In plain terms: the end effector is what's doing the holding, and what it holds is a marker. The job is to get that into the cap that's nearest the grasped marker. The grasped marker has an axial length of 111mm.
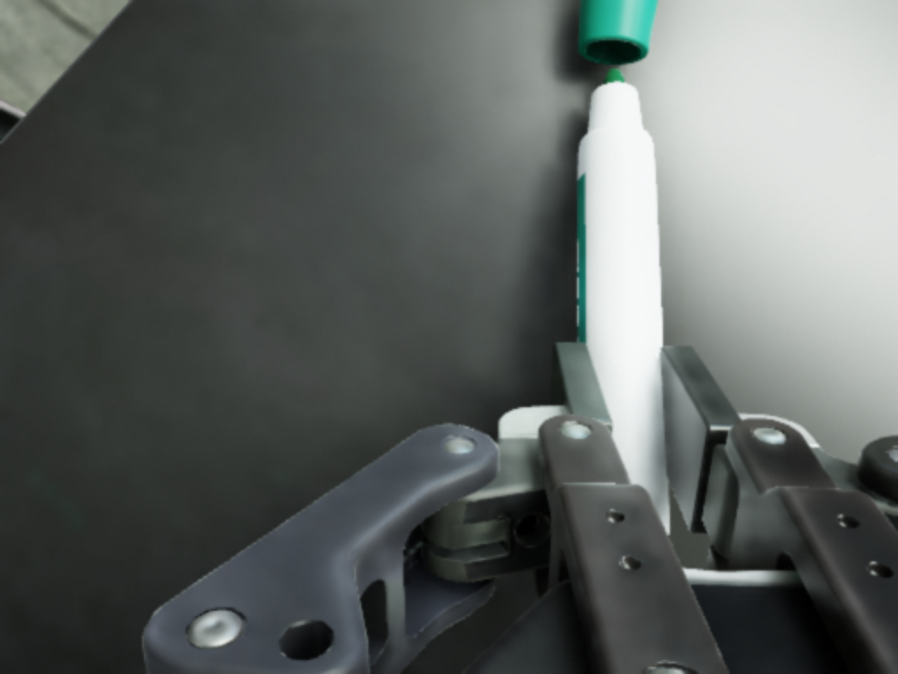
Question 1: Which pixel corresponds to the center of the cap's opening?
(612, 52)
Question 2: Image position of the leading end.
(613, 71)
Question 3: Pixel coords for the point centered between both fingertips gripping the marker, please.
(618, 388)
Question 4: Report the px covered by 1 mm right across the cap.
4.2
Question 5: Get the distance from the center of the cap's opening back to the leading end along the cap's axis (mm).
2.7
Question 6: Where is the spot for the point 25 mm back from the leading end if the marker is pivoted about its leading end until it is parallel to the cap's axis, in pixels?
(600, 171)
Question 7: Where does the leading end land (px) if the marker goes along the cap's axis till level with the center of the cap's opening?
(615, 61)
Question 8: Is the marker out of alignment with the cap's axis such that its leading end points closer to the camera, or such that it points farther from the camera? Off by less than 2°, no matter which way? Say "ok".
farther
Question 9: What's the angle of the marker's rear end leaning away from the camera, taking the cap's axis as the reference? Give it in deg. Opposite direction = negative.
-17
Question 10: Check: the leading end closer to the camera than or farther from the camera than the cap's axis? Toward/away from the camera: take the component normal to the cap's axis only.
farther
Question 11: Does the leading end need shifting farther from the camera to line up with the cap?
no
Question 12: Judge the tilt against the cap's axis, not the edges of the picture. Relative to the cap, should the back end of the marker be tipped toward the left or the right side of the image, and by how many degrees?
Toward the left side, 7 degrees
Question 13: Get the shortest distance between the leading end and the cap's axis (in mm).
5.2
